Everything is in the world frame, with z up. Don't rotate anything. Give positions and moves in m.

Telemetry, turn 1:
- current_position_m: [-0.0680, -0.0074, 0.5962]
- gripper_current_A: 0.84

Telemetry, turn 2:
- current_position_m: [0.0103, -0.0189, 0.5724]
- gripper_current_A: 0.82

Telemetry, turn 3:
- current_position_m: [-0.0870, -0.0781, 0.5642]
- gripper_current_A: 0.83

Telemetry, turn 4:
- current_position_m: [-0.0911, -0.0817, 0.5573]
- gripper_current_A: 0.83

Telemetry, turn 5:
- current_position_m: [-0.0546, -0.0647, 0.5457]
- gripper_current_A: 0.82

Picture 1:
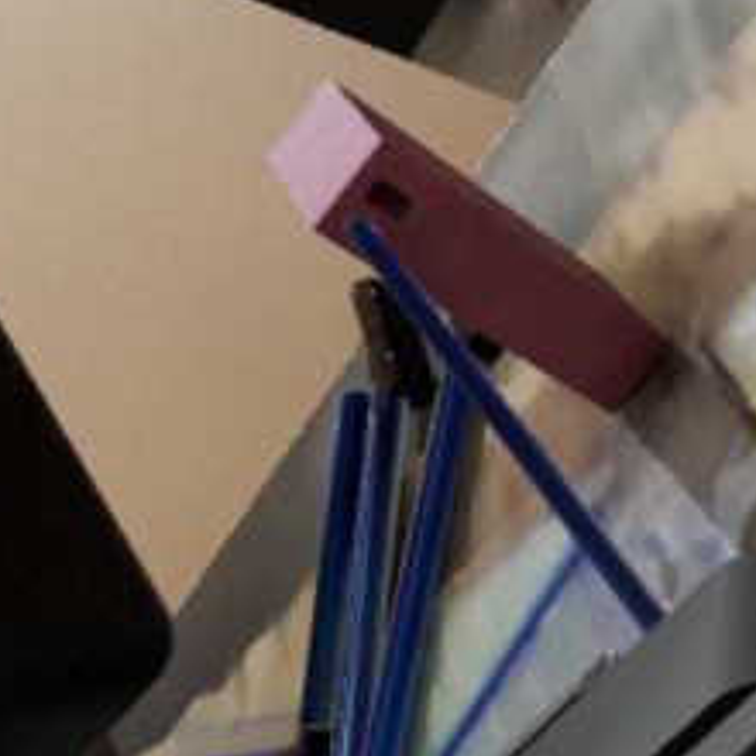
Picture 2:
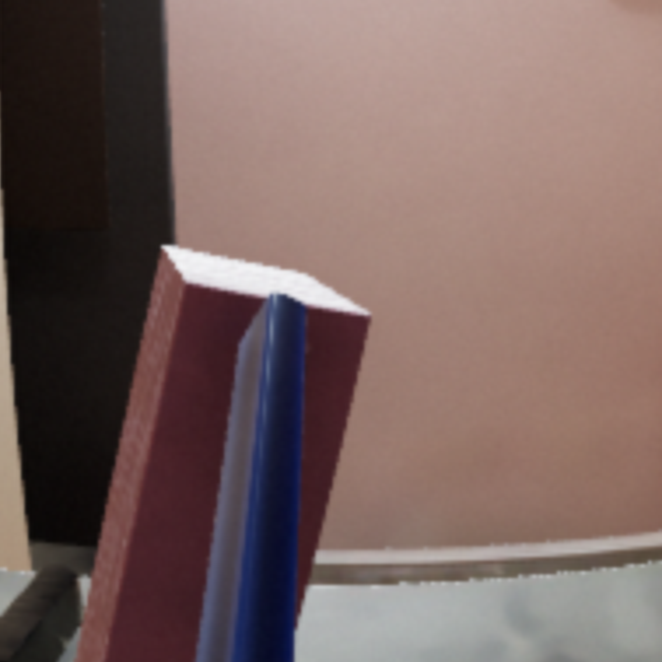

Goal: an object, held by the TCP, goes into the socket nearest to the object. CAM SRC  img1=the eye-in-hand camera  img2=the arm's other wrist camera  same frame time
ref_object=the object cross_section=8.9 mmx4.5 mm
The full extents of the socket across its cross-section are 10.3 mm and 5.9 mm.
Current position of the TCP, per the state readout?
[-0.0546, -0.0647, 0.5457]

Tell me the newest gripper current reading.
0.82 A
